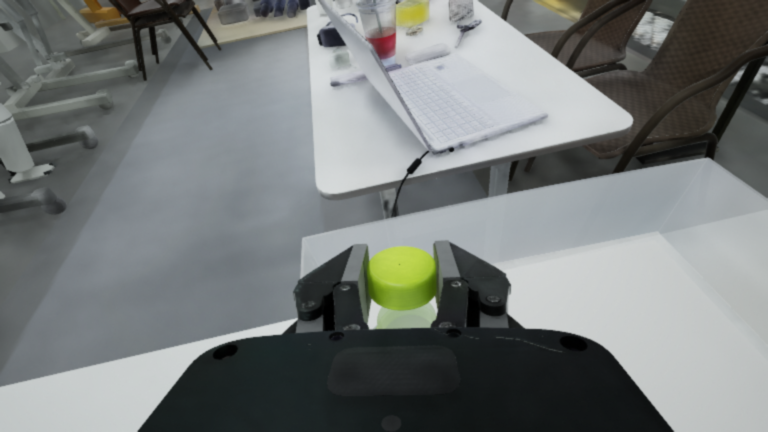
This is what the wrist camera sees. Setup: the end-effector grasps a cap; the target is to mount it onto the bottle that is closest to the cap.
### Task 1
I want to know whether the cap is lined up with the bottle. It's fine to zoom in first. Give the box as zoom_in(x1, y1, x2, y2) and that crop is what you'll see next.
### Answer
zoom_in(300, 210, 480, 390)
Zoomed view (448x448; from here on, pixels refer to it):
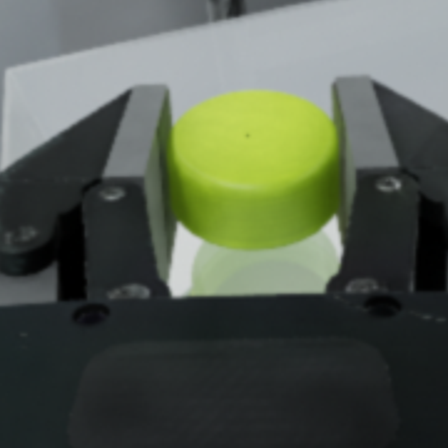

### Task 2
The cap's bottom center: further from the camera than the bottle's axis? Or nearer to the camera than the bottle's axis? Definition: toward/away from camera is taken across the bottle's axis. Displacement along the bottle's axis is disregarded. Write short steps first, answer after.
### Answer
Bottom at (255, 191), bottle at (265, 271)
Gap along the axis ≈ 7.6 mm
Pushed straight on, it lands at (259, 216)
Its miss has a component of 55.2 px further from the camera
Scale that way ≈ 4.91 px/mm
Offset = 55.2 / 4.91 = 11.2 mm
Answer: Further

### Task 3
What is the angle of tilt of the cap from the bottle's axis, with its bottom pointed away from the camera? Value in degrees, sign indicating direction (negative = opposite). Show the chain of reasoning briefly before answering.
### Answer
If it were straight, the cap would be seen about 36° from end-on
It's seen about 51° from end-on
Its back end leans 51 - 36 = 15° further from the camera, so its bottom points nearer to the camera
Answer: -15

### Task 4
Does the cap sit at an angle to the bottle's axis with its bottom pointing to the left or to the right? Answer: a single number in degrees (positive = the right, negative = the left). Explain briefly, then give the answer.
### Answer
Bottom at (255, 191)
10 mm back along its center line: (252, 144)
If it were straight, that would be at (249, 155)
The difference has a component of 4.9 px to the right
At about 5.93 px/mm, that's 4.9 / 5.93 = 0.8 mm
Its back end leans asin(0.8 / 10) = 5° that way, so its bottom points to the left
Answer: -5

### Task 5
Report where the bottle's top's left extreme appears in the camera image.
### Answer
(191, 283)

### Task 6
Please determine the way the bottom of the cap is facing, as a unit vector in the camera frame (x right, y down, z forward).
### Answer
[0.07, 0.88, 0.47]

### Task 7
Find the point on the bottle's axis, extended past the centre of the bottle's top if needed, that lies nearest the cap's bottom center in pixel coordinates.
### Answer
(261, 246)
